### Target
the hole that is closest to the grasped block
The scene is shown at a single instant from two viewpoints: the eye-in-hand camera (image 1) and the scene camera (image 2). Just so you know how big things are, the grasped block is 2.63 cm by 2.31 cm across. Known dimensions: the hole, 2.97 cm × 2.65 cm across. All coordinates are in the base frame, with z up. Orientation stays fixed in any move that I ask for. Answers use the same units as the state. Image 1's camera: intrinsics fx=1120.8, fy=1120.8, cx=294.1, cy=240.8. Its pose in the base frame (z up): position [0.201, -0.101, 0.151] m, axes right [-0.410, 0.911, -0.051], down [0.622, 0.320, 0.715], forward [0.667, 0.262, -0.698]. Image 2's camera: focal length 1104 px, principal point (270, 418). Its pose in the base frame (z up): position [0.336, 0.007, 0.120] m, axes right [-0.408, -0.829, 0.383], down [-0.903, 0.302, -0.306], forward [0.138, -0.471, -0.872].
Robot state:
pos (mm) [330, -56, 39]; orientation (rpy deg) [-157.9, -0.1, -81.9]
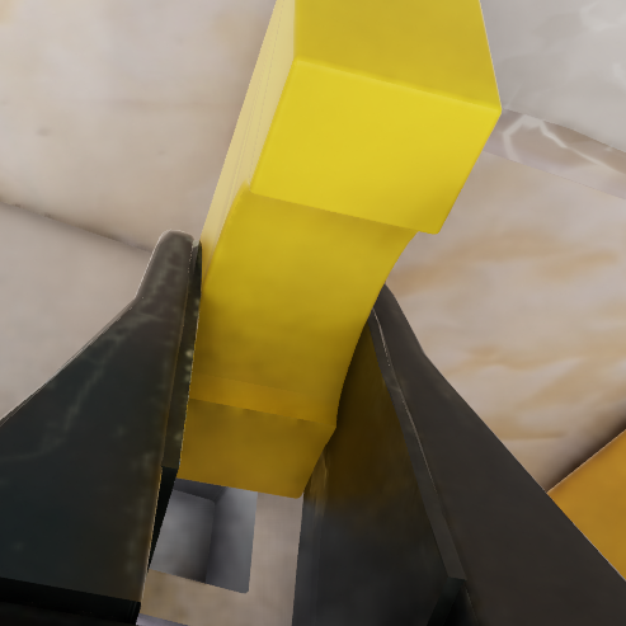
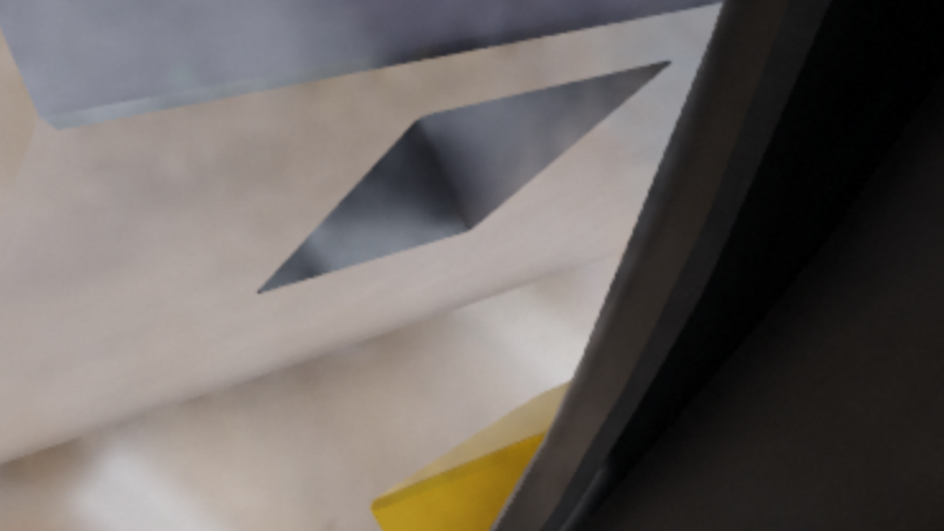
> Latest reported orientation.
[-157.9, -0.1, -81.9]
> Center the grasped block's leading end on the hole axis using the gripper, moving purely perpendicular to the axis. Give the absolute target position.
[330, -56, 42]
